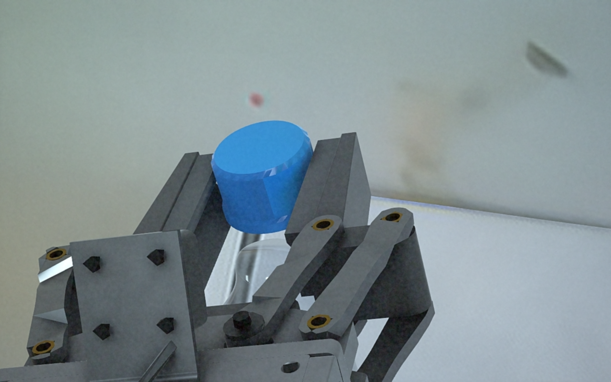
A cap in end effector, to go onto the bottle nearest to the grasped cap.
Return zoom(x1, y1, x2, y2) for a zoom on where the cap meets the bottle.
zoom(130, 90, 340, 300)
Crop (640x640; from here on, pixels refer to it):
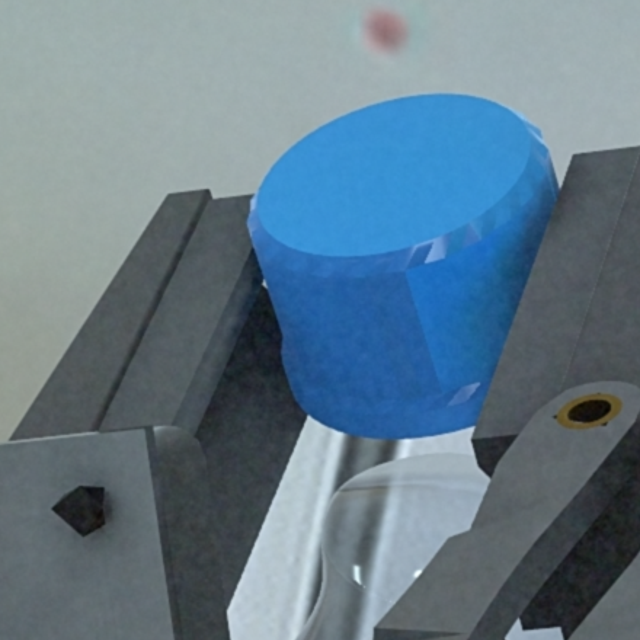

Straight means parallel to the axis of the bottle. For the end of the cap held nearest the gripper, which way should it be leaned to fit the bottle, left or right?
right

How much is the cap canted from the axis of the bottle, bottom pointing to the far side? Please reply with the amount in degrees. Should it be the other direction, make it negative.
-1

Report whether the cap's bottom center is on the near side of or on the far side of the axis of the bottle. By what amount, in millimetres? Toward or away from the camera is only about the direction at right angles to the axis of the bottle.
0.5 mm to the near side

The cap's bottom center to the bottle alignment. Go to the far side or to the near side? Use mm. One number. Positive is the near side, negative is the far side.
-0.5
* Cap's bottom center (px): [444, 340]
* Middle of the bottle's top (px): [446, 528]
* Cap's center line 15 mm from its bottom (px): [407, 221]
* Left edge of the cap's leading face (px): [289, 372]
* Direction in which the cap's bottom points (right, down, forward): [0.24, 0.80, 0.55]
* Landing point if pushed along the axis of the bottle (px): [442, 531]
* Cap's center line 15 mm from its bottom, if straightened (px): [446, 220]
